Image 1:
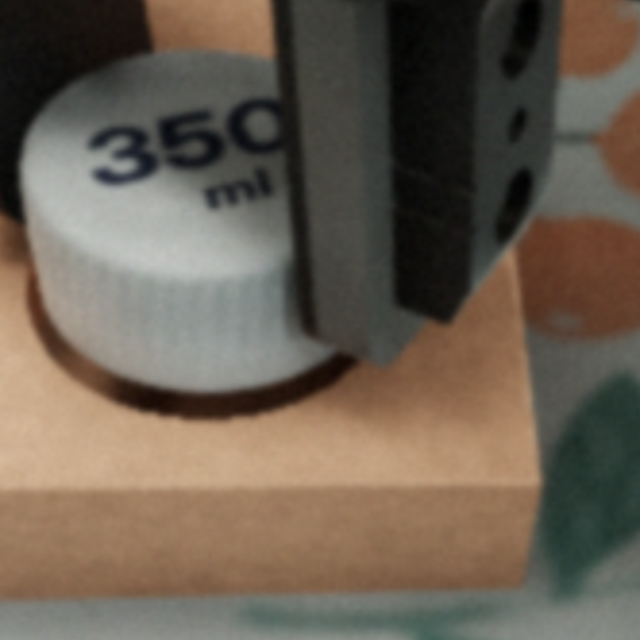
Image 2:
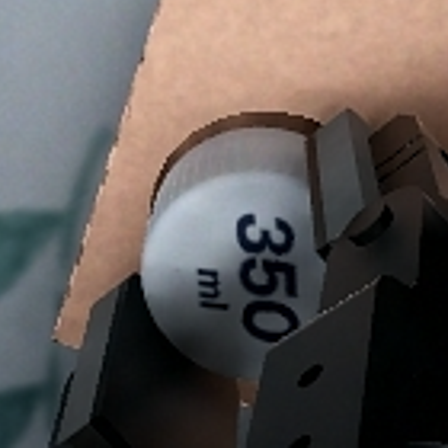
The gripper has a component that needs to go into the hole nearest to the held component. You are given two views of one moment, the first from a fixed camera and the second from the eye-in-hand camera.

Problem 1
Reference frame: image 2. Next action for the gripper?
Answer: It's lined up and straight, so push it straight in.
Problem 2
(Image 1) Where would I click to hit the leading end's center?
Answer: (213, 272)
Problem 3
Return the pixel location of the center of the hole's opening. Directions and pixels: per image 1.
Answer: (212, 285)
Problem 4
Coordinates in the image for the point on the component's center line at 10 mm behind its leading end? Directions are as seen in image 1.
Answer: (207, 189)
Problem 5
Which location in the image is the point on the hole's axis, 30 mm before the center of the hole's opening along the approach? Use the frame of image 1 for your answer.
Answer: (195, 17)
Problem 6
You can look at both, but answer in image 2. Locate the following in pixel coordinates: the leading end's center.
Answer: (262, 229)
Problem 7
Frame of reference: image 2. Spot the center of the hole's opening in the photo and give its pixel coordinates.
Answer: (268, 221)
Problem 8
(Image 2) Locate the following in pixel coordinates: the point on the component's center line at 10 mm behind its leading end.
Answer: (259, 265)
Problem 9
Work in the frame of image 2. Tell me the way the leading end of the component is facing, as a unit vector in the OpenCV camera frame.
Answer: [0.10, -0.30, 0.95]
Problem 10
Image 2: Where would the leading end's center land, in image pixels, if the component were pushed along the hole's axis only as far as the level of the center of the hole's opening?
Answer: (264, 222)
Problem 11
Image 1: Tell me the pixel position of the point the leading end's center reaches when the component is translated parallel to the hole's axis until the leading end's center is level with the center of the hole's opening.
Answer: (214, 289)
